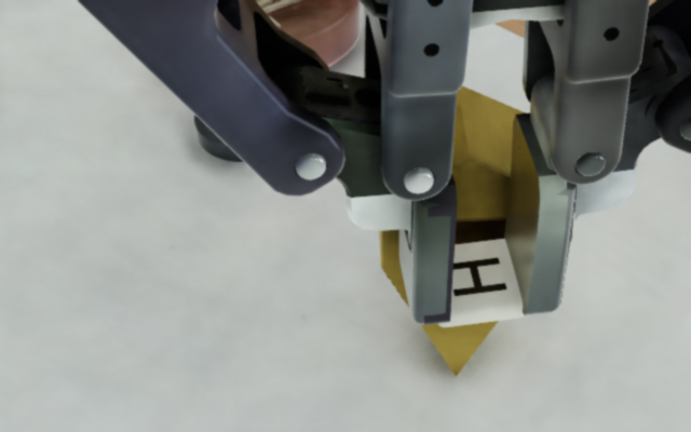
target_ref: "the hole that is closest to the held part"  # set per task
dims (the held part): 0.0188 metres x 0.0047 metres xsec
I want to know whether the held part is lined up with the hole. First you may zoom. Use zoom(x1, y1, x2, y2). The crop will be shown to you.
zoom(360, 160, 550, 350)
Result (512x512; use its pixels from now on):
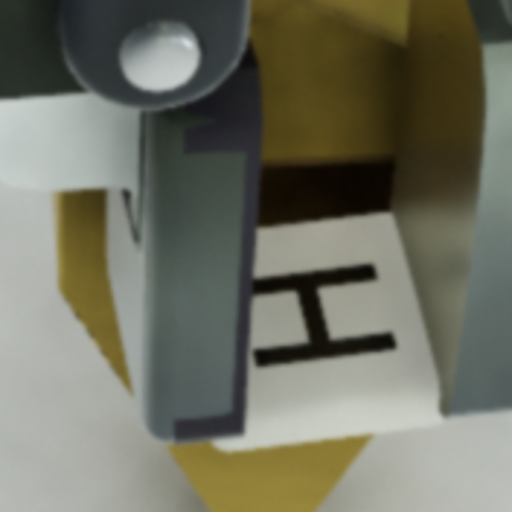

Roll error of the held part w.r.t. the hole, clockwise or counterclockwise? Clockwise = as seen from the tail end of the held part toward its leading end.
counterclockwise

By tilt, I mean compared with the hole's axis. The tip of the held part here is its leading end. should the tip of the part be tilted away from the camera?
yes

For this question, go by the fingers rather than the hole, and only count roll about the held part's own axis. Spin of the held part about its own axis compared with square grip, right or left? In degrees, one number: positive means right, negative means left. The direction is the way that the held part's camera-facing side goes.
-2

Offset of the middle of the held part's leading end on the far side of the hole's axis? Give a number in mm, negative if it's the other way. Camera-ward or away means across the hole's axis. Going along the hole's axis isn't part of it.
+3

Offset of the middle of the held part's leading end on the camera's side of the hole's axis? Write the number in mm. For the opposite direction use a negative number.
-3

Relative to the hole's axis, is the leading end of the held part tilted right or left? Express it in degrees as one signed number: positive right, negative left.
-4

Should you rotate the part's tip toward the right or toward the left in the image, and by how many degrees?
Toward the right, 4°
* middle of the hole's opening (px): (285, 196)
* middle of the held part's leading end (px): (287, 238)
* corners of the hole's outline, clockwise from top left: (154, 171), (419, 160), (412, 221), (153, 232)
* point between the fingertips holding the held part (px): (318, 355)
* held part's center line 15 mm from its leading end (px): (323, 384)
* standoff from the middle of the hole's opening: 1 mm
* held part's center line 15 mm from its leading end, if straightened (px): (308, 378)
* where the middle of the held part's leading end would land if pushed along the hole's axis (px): (285, 226)
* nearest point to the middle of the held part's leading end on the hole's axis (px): (287, 209)
